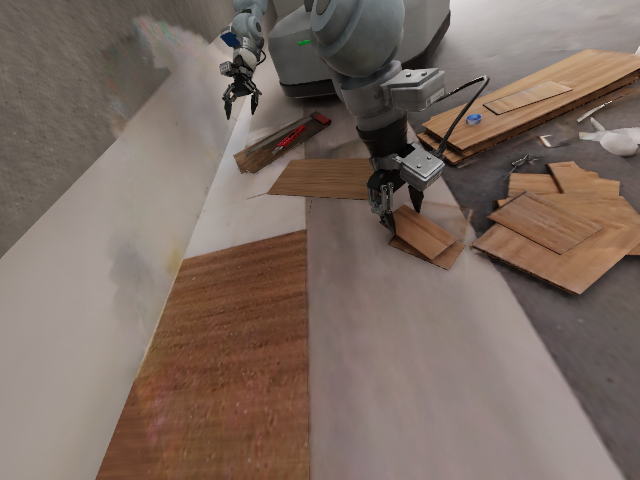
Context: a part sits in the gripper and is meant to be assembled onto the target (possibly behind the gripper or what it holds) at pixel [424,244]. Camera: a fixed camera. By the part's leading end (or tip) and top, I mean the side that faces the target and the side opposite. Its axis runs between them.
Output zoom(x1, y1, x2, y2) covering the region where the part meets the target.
zoom(320, 190, 500, 370)
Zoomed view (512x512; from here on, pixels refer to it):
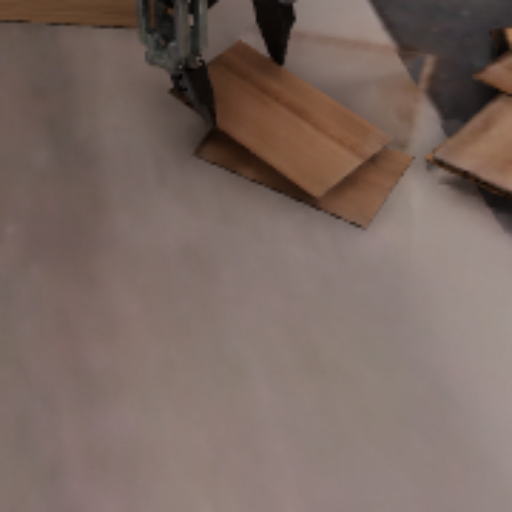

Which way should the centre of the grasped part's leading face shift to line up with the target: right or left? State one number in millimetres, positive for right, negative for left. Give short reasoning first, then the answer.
Leading end at [275, 115], target at [296, 154]
Gap along the axis ≈ 18.4 mm
Pushed straight on, it lands at [276, 133]
Its miss has a component of 19.6 px left
Scale that way ≈ 1.68 px/mm
Offset = 19.6 / 1.68 = 11.7 mm
So: 11.7

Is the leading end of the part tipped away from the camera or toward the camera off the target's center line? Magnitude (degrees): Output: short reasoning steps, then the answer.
If it were straight, the part would be seen about 41° from end-on
It's seen about 35° from end-on
Its top leans 41 - 35 = 6° toward the camera, so its leading end points away from the camera
So: Away, 6°

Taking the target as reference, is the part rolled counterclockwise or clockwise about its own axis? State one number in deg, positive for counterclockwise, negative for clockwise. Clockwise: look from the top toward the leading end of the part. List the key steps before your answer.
Across its leading end, its midline runs from [201, 64] to [359, 172]
Matched to the target, that would run from [192, 73] to [368, 161]
So it's rolled about 9° clockwise
So: -9

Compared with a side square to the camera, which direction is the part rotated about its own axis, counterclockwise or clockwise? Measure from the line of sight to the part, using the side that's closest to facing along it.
Clockwise

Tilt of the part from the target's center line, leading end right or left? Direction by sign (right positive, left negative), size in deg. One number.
-9

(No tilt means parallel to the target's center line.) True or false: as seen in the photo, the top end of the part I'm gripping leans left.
False

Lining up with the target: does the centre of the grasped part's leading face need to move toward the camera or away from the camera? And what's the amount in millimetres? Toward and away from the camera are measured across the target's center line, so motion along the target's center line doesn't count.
Hard to tell from this view: probably between 24.0 mm toward and 14.0 mm toward. I'd look again from closer, or from another side.

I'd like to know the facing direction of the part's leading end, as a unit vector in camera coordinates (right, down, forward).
[0.16, 0.52, 0.84]

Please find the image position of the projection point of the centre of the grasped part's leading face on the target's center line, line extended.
[296, 136]
